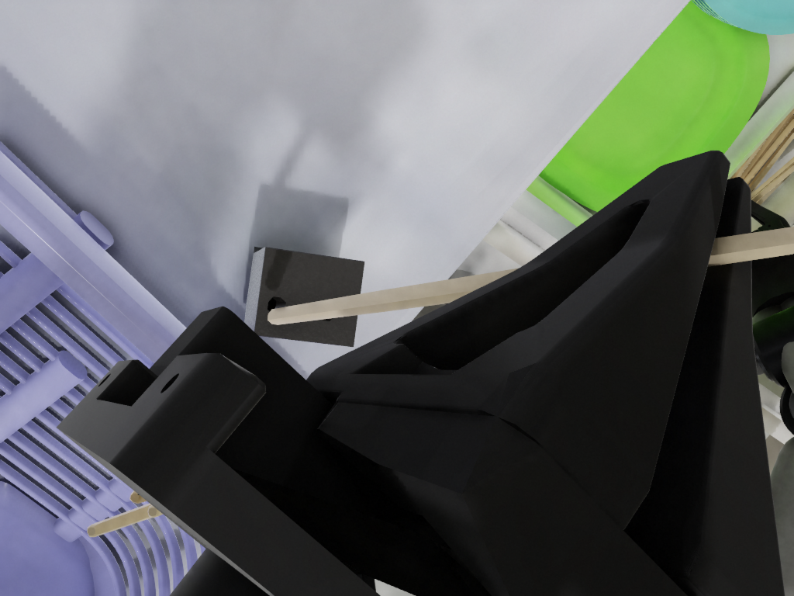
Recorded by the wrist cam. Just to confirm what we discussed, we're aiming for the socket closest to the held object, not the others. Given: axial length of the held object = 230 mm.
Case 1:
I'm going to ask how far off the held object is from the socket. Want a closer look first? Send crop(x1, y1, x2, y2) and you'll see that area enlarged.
crop(220, 280, 320, 380)
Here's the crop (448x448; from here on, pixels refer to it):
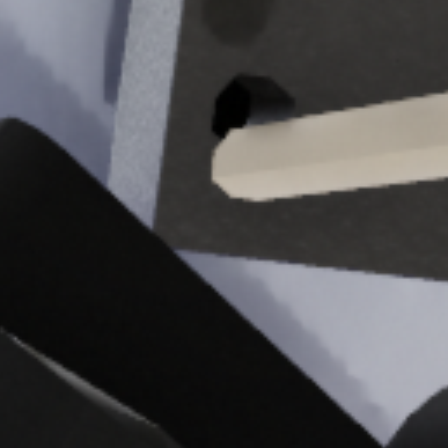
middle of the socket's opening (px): (253, 114)
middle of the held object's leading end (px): (241, 165)
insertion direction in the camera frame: [-0.25, -0.01, 0.97]
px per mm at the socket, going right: 11.1
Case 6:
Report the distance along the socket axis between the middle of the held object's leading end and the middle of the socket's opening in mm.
Unclear when looking along the axis: about 10 to 44 mm. A side view would help.
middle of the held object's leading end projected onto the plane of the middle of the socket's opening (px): (218, 158)
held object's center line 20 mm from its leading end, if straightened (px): (267, 174)
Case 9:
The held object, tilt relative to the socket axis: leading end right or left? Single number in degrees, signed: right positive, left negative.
-13
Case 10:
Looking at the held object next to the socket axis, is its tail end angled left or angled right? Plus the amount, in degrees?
13° right
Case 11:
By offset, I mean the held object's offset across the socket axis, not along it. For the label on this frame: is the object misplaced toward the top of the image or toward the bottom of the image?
Bottom
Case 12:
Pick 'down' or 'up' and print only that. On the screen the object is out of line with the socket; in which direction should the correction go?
up
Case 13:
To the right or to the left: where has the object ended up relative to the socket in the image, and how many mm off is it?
To the left, 3.2 mm
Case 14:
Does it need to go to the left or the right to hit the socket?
right
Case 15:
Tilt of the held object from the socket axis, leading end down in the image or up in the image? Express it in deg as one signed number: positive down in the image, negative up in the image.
5
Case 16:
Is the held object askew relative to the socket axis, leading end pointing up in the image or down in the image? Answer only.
down
